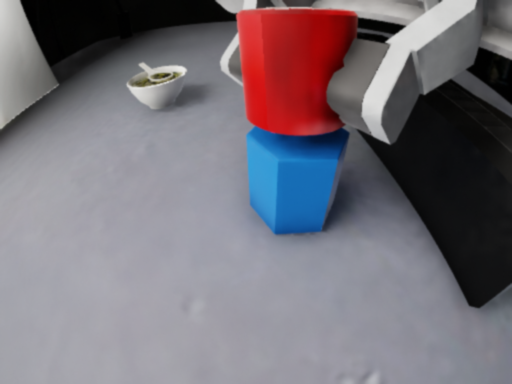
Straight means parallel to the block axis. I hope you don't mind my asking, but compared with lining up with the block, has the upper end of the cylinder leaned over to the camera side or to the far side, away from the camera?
Far side
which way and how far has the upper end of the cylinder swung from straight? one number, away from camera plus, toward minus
+3°
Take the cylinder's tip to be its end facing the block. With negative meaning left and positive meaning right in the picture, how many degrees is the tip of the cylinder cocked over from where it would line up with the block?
3°
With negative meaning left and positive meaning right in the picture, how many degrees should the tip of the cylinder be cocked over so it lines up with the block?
-3°
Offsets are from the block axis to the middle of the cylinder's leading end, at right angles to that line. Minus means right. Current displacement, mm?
1 mm
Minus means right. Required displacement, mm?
-1 mm
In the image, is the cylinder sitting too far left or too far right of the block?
Left
